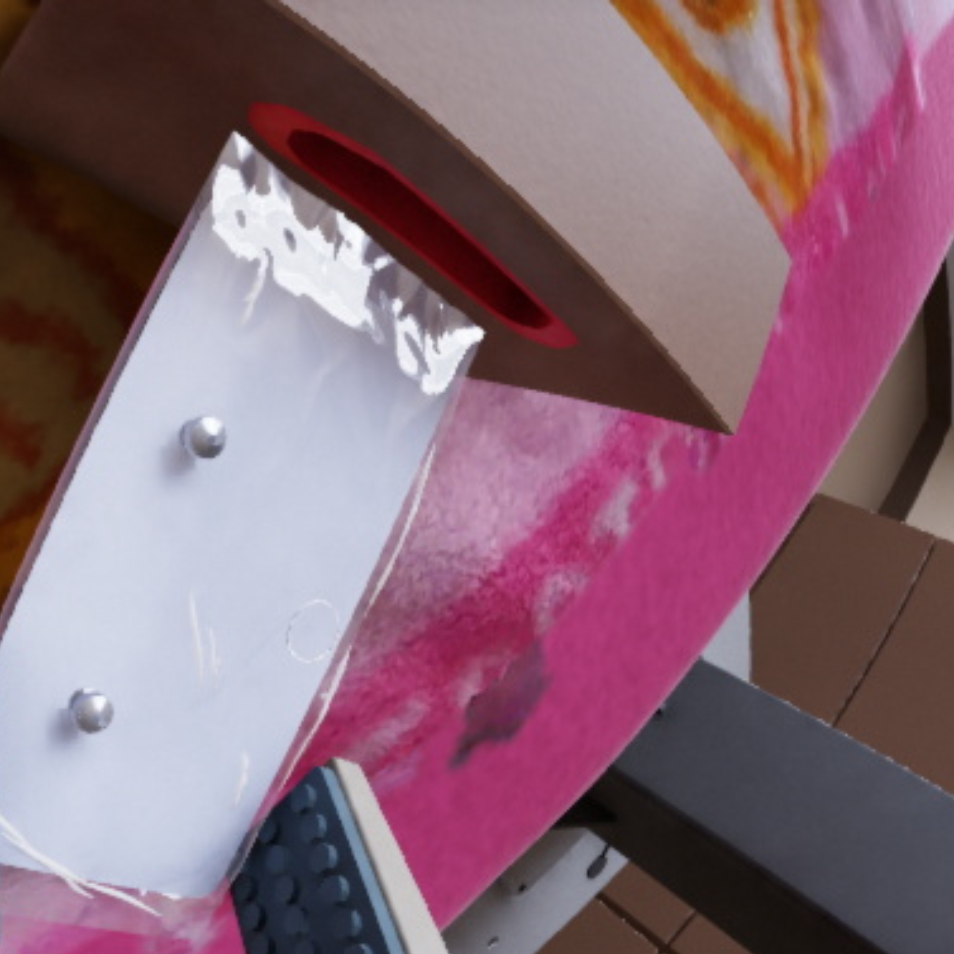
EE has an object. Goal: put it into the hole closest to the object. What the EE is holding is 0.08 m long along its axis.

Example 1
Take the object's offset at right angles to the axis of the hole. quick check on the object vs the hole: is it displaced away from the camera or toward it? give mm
toward the camera, 5 mm
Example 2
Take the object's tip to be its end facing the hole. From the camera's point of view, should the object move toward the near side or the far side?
Toward the far side.
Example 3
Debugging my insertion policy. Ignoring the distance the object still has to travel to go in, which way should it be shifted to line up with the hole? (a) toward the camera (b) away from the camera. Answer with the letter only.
b
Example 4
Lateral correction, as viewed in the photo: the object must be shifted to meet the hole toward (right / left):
Right
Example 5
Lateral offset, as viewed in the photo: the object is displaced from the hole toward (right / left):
Left
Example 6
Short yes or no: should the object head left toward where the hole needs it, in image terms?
No
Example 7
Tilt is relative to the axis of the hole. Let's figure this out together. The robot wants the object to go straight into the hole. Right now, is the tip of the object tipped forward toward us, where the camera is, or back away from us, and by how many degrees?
Back away from us, 6 degrees.
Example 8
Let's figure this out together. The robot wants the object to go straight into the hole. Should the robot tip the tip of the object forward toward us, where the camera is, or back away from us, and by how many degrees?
Forward toward us, 6 degrees.
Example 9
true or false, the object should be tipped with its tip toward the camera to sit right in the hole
true
